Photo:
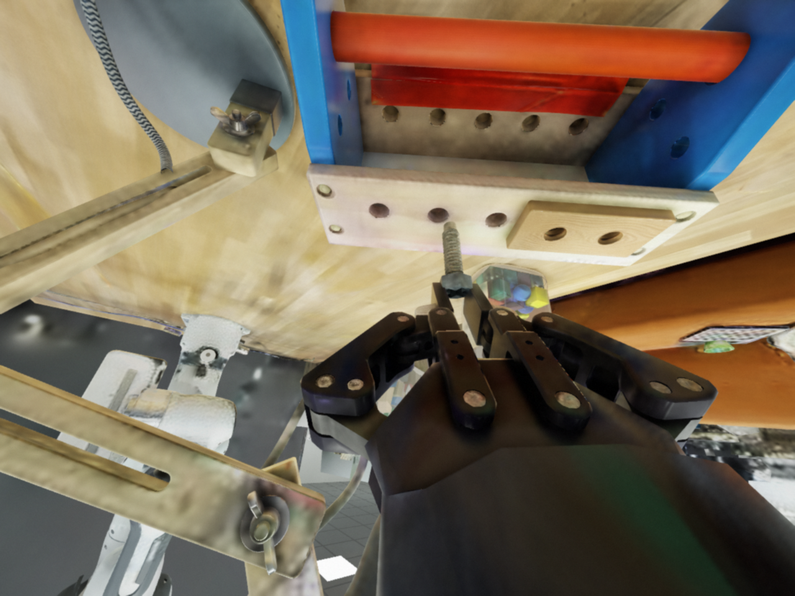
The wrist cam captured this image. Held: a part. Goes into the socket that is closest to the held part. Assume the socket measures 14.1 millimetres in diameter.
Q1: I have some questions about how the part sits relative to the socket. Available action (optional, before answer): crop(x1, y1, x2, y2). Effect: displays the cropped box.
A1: crop(400, 190, 510, 300)
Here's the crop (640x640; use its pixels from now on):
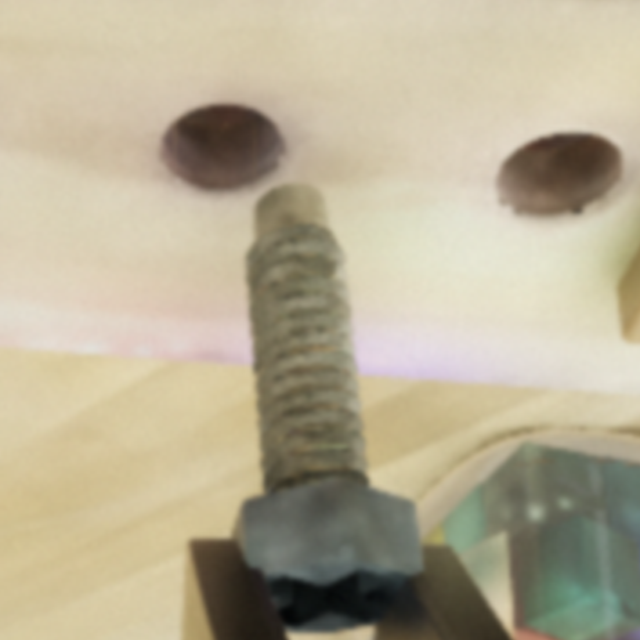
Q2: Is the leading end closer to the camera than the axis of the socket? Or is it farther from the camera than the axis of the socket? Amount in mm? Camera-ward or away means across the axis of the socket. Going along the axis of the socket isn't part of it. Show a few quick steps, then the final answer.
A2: Leading end at (289, 203), socket at (221, 149)
Gap along the axis ≈ 6.8 mm
Pushed straight in, it lands at (289, 159)
Its miss has a component of 12.2 px farther from the camera
Scale that way ≈ 5.94 px/mm
Offset = 12.2 / 5.94 = 2.1 mm
=> 2.1 mm farther
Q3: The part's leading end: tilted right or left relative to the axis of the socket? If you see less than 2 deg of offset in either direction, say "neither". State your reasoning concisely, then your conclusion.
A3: Leading end at (289, 203)
50 mm back along its center line: (324, 592)
If it were straight, that would be at (292, 582)
The difference has a component of 32.3 px right
At about 9.82 px/mm, that's 32.3 / 9.82 = 3.3 mm
Its rear end leans asin(3.3 / 50) = 4° that way, so its leading end points left
=> Left
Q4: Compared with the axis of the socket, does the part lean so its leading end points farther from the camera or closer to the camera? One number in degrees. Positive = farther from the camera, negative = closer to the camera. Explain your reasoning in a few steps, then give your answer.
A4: If it were straight, the part would be seen about 49° from end-on
It's seen about 52° from end-on
Its rear end leans 52 - 49 = 3° farther from the camera, so its leading end points closer to the camera
=> -3
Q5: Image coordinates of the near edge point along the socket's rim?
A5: (219, 105)
